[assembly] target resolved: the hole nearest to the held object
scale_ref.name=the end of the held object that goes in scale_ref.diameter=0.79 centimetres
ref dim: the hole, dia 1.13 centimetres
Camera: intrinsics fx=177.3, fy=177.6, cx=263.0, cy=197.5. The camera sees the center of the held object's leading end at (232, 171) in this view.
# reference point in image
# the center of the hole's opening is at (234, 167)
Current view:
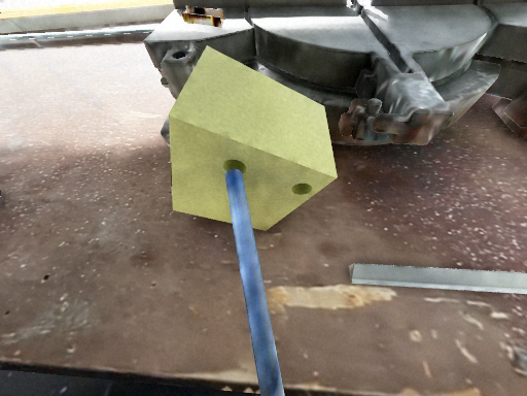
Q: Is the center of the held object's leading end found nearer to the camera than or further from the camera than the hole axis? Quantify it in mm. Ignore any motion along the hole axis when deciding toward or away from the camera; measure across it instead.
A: 3 mm nearer

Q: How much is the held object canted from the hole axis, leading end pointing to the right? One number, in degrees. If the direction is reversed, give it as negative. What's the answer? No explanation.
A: -19

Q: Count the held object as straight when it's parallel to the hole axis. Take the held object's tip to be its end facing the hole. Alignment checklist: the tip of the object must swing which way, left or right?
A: right

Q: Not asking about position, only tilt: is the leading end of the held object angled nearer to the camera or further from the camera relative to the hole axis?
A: Nearer

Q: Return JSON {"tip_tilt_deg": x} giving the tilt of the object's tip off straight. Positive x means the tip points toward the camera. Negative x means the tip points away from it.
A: {"tip_tilt_deg": 11}
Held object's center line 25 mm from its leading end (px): (242, 225)
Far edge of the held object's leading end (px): (231, 175)
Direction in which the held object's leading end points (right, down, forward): [-0.20, -0.94, 0.26]
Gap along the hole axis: 5 mm
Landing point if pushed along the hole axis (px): (234, 163)
